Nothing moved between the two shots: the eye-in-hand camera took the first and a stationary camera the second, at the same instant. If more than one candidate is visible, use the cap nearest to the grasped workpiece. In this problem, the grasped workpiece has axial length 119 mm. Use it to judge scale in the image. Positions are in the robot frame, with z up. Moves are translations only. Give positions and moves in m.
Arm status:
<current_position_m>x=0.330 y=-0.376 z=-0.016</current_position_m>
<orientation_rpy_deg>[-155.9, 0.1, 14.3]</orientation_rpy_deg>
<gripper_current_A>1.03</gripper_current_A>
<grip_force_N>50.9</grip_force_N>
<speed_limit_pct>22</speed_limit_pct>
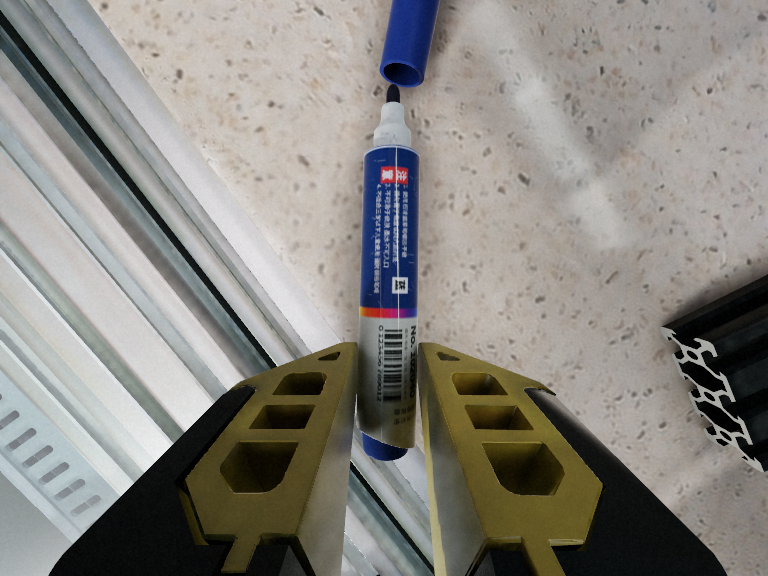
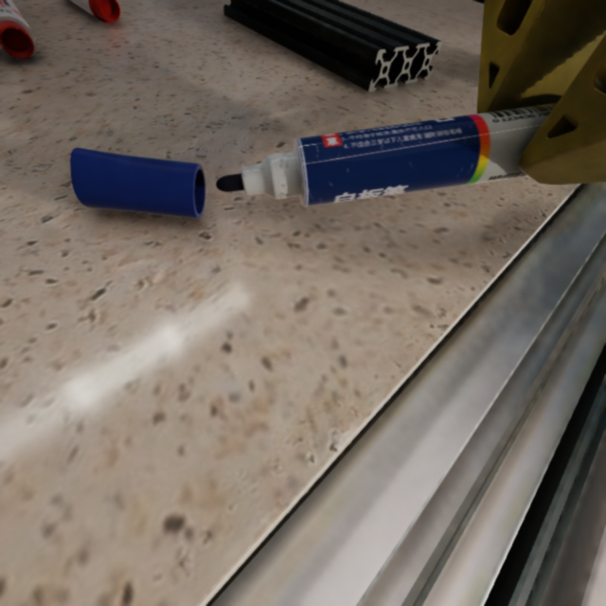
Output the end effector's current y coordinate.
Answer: -0.376 m
